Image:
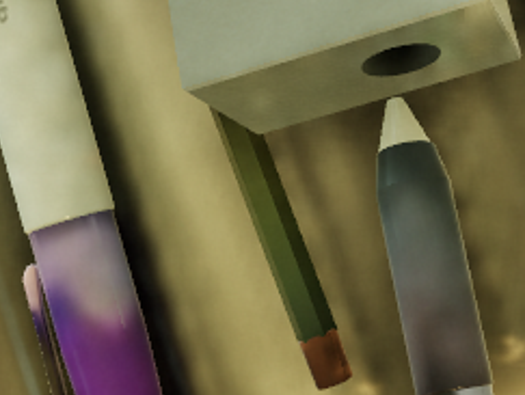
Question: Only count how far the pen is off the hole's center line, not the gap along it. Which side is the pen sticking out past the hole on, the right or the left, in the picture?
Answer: left

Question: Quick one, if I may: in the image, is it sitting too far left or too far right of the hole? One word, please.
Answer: left

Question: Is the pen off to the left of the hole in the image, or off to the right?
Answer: It's off to the left.

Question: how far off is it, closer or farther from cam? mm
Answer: farther, 5 mm
